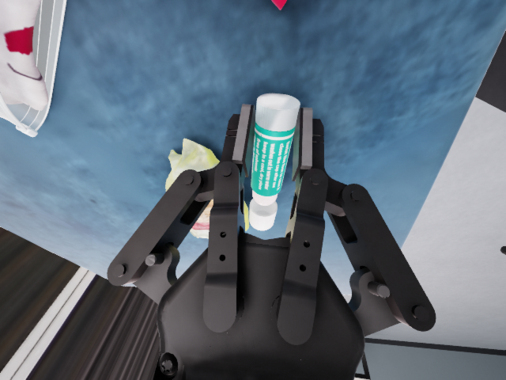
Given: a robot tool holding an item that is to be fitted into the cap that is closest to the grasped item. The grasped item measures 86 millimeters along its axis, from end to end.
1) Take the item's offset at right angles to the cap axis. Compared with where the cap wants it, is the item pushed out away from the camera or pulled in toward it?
Pushed out
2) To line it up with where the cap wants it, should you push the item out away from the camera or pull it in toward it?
Pull in
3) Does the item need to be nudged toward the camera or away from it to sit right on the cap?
Toward it
